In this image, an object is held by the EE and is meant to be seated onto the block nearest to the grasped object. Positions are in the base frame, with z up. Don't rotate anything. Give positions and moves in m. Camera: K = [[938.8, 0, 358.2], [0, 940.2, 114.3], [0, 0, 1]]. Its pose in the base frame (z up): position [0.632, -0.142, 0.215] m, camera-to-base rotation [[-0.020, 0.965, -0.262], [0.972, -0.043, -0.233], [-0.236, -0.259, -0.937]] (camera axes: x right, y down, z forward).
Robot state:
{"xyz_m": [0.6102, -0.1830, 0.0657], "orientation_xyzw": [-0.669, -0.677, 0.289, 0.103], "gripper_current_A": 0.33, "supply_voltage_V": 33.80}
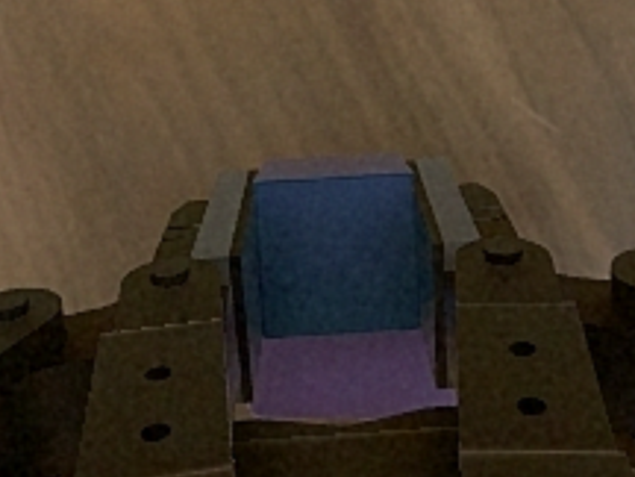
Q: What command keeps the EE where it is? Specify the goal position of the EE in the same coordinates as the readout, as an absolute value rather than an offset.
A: [0.6102, -0.1830, 0.0657]
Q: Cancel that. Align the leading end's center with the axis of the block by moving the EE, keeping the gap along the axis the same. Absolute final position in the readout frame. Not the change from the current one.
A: [0.6236, -0.1822, 0.0657]
